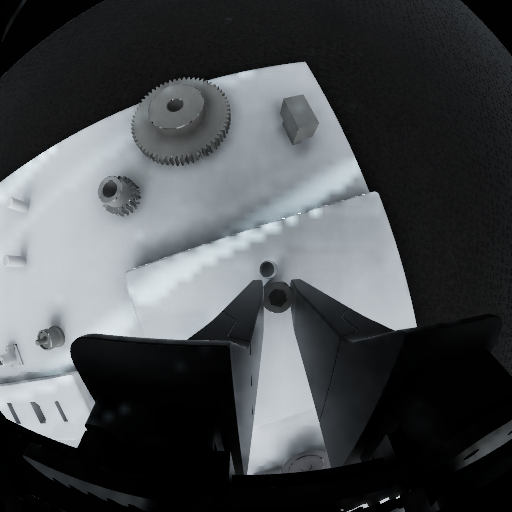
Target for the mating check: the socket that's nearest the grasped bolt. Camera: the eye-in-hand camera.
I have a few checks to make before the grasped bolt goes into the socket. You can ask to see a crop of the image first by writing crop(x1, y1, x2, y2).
crop(220, 230, 320, 330)
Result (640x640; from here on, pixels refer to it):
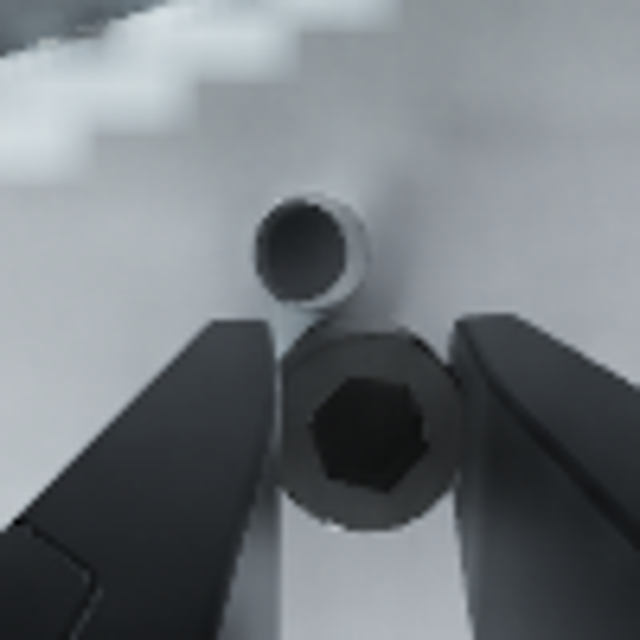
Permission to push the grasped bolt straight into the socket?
Not yet. Swing the grasped bolt's back end 2.5 degrees right and 4.7 degrees toward the top of the picture, pivoting on its leading end. Move the grasped bolt 2.0 mm left and 9.3 mm toward the top of the picture. Then slide it straight in.
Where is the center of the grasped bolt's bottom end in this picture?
(338, 368)
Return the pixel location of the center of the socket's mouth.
(311, 250)
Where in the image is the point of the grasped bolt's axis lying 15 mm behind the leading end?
(352, 399)
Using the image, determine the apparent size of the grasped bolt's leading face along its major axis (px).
106
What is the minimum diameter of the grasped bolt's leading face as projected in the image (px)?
102
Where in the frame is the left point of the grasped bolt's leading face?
(284, 368)
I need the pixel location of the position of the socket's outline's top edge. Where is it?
(311, 193)
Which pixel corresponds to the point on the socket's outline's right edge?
(368, 250)
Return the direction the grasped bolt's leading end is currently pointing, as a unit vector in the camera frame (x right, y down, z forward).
[0.00, -0.02, 1.00]
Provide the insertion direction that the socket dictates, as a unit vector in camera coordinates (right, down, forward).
[-0.05, 0.06, 1.00]
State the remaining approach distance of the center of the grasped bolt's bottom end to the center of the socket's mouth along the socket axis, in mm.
Can't tell exactly from nearly end-on: probably 0 to 10 mm. A look from the side would settle it.
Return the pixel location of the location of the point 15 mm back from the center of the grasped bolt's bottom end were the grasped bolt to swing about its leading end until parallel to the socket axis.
(362, 382)
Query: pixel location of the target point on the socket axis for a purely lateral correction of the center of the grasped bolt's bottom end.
(312, 250)
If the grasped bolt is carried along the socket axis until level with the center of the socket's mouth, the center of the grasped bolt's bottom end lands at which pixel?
(336, 368)
